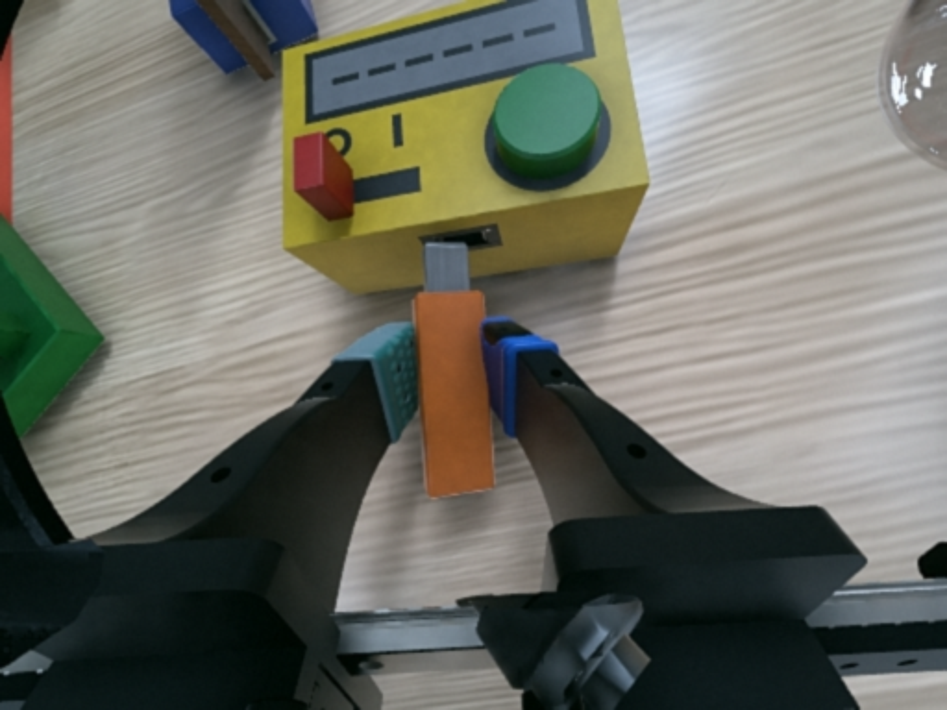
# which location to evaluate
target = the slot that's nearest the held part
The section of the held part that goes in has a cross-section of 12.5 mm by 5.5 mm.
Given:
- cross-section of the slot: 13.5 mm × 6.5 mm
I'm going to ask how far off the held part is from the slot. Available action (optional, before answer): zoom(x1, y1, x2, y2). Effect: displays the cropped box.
zoom(340, 150, 570, 380)
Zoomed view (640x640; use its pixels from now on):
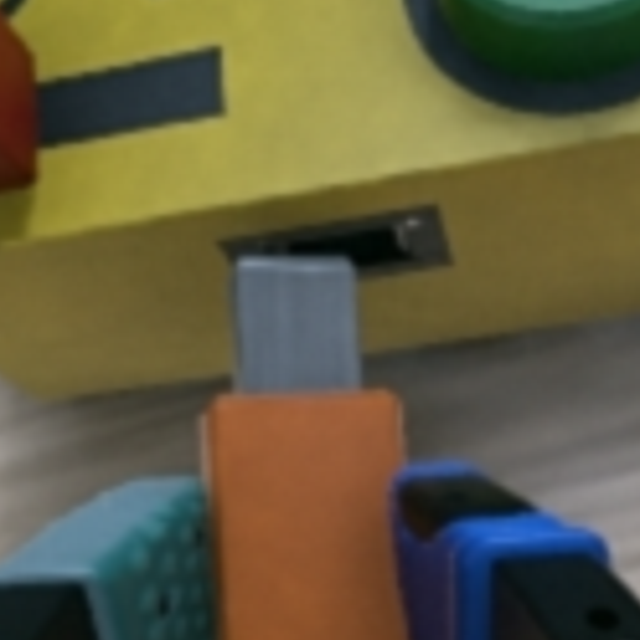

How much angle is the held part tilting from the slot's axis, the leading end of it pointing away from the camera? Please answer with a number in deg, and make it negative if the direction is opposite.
-13

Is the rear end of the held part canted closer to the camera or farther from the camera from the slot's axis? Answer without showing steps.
farther

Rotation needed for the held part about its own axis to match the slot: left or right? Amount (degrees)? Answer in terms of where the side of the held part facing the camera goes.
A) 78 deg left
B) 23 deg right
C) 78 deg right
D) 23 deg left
D

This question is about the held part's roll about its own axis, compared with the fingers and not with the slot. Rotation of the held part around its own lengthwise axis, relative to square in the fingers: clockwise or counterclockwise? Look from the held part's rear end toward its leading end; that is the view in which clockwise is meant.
clockwise

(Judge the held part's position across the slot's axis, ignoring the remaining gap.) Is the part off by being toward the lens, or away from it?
Toward the lens, 8.3 mm.
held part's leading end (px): [289, 261]
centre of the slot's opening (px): [339, 253]
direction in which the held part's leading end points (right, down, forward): [-0.06, -1.00, -0.05]
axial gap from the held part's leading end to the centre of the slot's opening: 4.6 mm
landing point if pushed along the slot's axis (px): [286, 220]
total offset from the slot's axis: 9.8 mm
